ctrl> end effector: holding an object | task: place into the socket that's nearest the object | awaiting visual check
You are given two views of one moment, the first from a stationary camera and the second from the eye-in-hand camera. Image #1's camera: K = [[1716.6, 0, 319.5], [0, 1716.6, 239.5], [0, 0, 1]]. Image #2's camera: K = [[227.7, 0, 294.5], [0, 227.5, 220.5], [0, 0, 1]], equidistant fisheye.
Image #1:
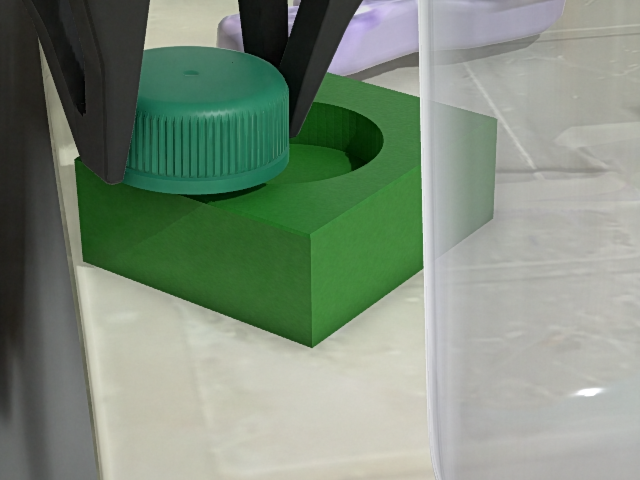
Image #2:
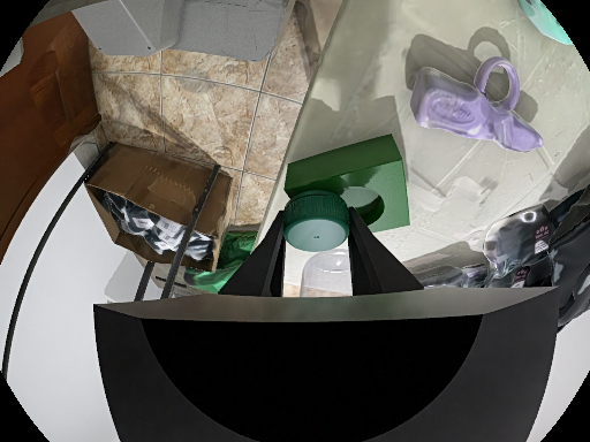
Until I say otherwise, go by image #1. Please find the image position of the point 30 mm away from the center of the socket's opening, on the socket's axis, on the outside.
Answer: [281, 15]
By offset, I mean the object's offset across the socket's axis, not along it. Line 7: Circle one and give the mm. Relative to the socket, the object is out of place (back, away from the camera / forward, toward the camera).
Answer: Forward, toward the camera, 11.9 mm
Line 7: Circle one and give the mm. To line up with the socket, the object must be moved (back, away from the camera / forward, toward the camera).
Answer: Back, away from the camera, 11.9 mm
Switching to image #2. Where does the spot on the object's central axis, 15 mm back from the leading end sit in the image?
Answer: [316, 231]
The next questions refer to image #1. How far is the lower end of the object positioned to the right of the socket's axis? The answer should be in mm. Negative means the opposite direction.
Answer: -20.8
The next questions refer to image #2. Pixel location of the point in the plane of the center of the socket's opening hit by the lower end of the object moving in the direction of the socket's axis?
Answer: [316, 210]
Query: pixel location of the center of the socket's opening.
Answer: [351, 210]
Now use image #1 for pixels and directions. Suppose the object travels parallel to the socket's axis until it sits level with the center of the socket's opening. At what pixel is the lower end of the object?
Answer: [192, 165]
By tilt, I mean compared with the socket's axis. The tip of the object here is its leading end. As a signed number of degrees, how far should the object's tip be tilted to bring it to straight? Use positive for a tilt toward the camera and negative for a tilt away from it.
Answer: -2°
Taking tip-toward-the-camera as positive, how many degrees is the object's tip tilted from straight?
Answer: 2 degrees
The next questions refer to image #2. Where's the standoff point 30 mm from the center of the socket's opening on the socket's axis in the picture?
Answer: [354, 249]
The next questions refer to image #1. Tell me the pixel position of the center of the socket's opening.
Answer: [284, 140]
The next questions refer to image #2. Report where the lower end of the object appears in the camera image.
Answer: [316, 213]
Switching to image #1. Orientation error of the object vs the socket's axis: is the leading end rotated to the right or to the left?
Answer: left
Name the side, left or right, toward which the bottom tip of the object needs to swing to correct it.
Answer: right
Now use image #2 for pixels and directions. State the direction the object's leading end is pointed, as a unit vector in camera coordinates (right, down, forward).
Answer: [0.02, -0.79, 0.61]
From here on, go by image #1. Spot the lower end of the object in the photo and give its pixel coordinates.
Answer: [191, 154]
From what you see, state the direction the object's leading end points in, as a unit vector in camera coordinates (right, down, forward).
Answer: [-0.04, 0.90, 0.43]
